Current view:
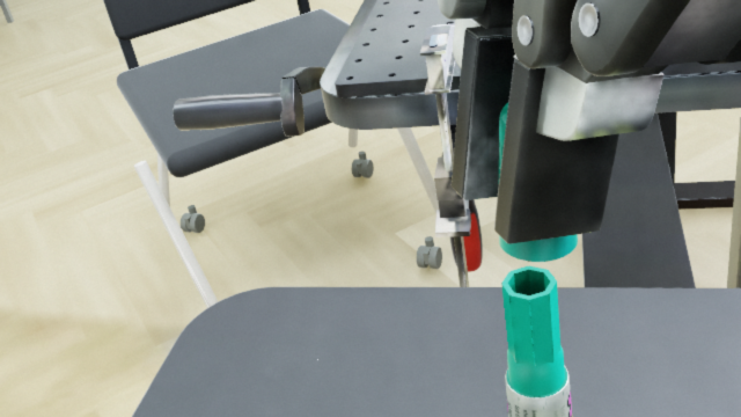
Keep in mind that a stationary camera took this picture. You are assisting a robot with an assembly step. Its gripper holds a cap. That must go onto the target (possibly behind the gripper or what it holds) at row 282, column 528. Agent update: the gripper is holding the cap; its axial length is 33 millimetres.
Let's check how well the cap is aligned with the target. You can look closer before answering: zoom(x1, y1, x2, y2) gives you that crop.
zoom(450, 170, 640, 360)
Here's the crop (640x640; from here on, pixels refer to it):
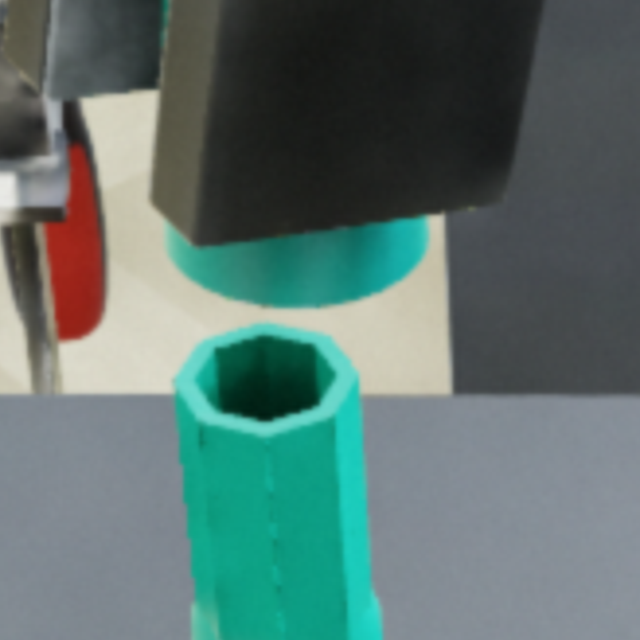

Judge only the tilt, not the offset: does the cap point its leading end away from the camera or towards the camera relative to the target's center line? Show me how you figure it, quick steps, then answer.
If it were straight, the cap would be seen about 54° from end-on
It's seen about 57° from end-on
Its top leans 57 - 54 = 3° away from the camera, so its leading end points towards the camera
Final answer: towards

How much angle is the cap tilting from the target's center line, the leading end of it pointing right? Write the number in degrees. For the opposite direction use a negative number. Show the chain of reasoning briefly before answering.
Leading end at (292, 238)
10 mm back along its center line: (291, 106)
If it were straight, that would be at (283, 111)
The difference has a component of 7.9 px right
At about 15.89 px/mm, that's 7.9 / 15.89 = 0.5 mm
Its top leans asin(0.5 / 10) = 3° that way, so its leading end points left
Final answer: -3

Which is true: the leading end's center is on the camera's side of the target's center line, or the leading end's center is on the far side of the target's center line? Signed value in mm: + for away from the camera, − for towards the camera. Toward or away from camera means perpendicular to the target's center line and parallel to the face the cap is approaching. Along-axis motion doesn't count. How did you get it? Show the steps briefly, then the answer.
Leading end at (292, 238), target at (264, 377)
Gap along the axis ≈ 17.1 mm
Pushed straight on, it lands at (307, 438)
Its miss has a component of 63.3 px towards the camera
Scale that way ≈ 9.01 px/mm
Offset = 63.3 / 9.01 = 7.0 mm
Final answer: -7.0

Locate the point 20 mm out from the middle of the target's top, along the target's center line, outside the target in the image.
(245, 146)
